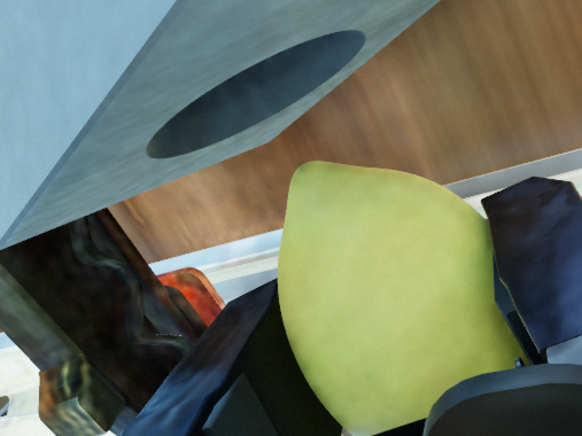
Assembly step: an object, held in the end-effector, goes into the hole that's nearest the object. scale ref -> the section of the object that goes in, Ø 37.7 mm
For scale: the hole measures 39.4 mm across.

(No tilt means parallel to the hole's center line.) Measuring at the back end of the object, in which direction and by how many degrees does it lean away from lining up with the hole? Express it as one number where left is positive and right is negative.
-7°

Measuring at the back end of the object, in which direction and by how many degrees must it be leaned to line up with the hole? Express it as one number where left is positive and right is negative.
+7°

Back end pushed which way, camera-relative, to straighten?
Toward the camera.

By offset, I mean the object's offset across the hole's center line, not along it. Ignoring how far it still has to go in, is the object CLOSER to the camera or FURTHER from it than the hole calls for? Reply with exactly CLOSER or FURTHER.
FURTHER
